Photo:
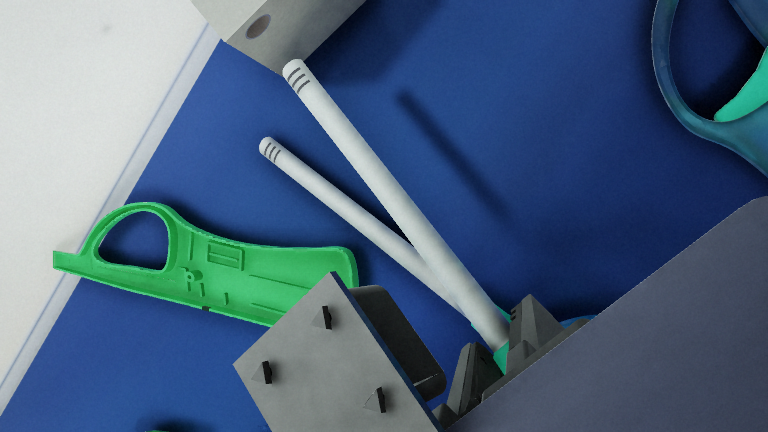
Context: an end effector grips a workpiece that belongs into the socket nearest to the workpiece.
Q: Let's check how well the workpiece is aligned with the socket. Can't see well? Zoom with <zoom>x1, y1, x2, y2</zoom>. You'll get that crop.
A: <zoom>190, 0, 360, 170</zoom>
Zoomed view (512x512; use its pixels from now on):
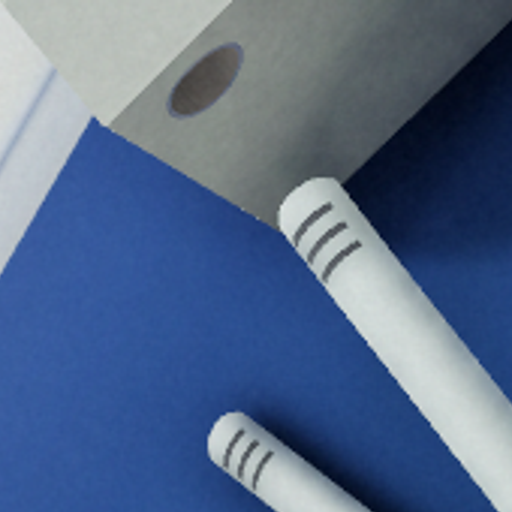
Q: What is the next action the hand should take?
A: Move the workpiece 3.5 mm closer to the camera. Then push it straight in.
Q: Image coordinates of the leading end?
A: (302, 197)
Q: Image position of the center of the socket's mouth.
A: (206, 81)
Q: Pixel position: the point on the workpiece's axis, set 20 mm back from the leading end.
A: (416, 334)
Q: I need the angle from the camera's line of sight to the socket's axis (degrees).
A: 60
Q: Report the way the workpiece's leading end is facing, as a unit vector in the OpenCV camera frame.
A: [-0.62, -0.76, 0.21]
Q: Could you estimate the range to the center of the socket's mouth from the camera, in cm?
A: 22.1 cm
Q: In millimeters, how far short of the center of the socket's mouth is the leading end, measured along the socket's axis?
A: 15.4 mm
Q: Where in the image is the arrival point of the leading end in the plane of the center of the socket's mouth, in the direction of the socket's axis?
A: (216, 95)
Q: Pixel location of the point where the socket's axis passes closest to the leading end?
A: (293, 185)
